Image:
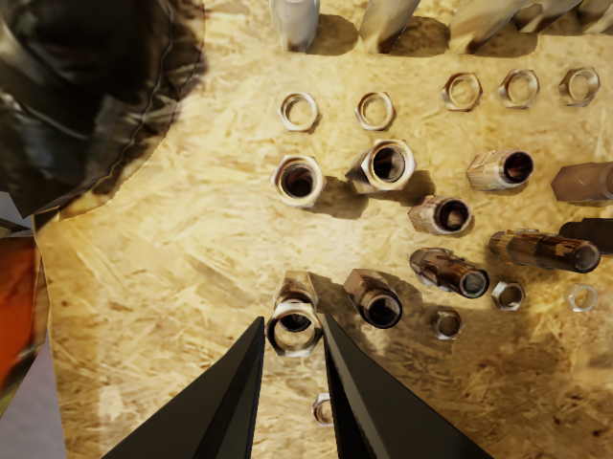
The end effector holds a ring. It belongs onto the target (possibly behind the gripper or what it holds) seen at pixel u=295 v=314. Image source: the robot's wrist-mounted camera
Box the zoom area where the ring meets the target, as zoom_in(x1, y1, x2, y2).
zoom_in(230, 270, 330, 370)
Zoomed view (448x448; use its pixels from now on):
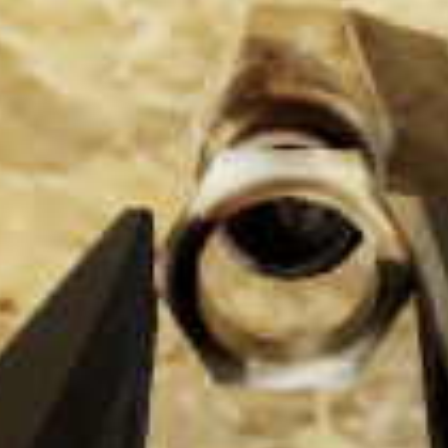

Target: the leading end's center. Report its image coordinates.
(287, 259)

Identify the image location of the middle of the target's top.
(290, 201)

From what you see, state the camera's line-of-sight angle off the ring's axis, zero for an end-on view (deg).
32.4°

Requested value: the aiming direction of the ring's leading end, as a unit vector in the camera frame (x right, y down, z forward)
[-0.05, -0.14, 0.99]

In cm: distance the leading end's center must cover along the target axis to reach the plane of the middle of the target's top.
1.64 cm

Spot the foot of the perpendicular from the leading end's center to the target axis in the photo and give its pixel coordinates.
(288, 273)

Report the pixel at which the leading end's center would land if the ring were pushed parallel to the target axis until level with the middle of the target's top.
(289, 188)

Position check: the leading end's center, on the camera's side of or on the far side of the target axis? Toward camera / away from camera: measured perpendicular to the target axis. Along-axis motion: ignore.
camera's side

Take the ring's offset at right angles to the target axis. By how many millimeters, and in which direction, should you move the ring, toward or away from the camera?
1.6 mm away from the camera

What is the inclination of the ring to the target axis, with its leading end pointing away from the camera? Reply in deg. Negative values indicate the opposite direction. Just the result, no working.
-2.9

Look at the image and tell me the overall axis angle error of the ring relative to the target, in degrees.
3.0°
